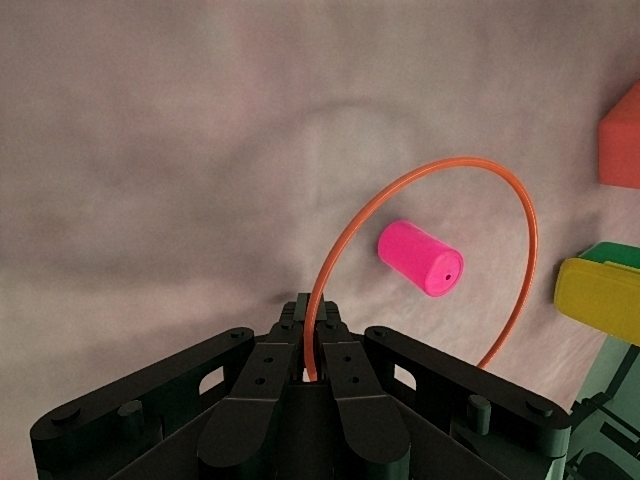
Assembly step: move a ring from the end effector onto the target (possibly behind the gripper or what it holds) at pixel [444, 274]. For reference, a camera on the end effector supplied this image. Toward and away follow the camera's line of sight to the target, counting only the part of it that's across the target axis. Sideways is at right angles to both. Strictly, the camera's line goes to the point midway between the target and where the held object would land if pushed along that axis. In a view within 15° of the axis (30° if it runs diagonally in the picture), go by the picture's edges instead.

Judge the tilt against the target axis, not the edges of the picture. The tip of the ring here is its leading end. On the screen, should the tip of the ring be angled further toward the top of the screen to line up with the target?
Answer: Yes
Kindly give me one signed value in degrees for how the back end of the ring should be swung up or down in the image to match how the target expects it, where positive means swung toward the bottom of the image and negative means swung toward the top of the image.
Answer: +3°
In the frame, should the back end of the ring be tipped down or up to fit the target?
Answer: down
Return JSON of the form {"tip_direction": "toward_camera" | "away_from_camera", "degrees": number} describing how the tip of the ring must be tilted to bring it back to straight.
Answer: {"tip_direction": "toward_camera", "degrees": 2}
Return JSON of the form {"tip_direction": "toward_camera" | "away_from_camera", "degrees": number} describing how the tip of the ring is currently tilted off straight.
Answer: {"tip_direction": "away_from_camera", "degrees": 2}
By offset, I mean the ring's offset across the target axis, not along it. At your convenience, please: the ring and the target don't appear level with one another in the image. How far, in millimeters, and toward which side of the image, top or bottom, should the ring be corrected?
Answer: Toward the top, 15 mm
